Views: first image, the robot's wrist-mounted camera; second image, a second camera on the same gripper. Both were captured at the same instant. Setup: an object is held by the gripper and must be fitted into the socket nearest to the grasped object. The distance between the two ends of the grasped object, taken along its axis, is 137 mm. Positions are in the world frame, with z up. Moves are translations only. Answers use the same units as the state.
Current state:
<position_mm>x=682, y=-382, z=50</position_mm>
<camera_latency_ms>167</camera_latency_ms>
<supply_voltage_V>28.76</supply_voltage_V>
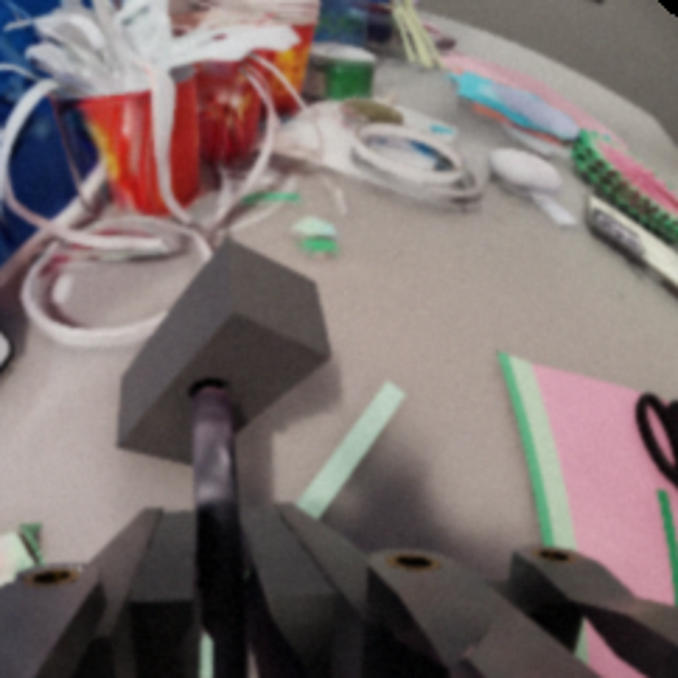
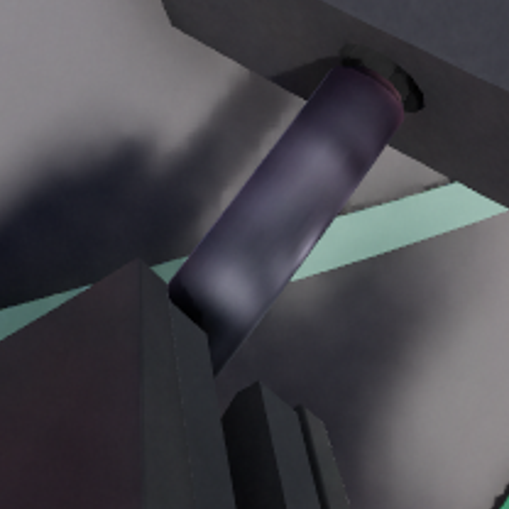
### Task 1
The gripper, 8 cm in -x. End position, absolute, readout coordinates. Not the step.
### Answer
x=602, y=-382, z=50

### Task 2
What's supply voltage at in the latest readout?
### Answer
28.76 V
